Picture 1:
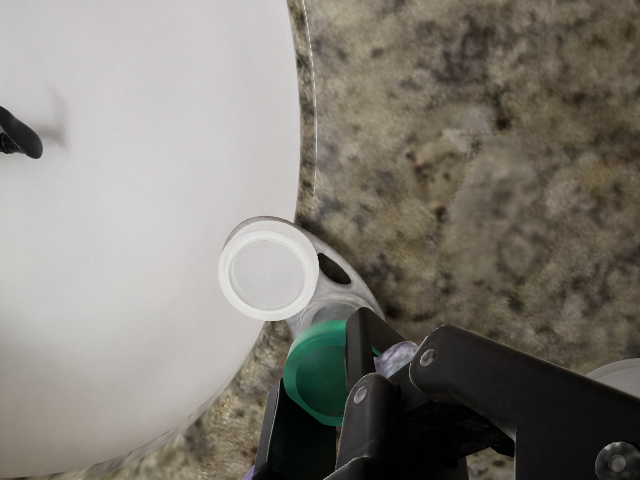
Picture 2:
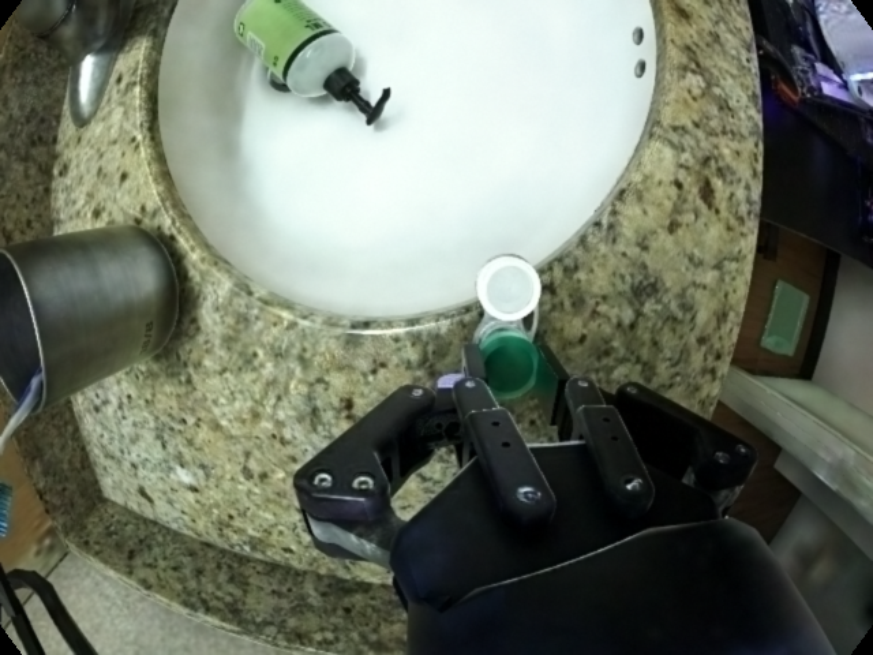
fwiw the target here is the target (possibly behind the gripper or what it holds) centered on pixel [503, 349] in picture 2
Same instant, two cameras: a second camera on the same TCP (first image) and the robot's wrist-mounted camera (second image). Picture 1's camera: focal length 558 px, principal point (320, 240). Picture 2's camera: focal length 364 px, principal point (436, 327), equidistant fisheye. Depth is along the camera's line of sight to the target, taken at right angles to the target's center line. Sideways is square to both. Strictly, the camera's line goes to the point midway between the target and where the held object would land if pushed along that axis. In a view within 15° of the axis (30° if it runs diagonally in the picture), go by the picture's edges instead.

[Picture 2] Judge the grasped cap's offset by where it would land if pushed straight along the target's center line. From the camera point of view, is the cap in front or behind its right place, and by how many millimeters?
Behind, 2 mm
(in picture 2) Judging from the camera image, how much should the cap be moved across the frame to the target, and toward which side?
2 mm toward the right
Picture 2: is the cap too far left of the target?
yes
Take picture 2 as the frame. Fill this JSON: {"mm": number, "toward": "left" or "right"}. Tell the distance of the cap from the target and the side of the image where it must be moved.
{"mm": 2, "toward": "right"}
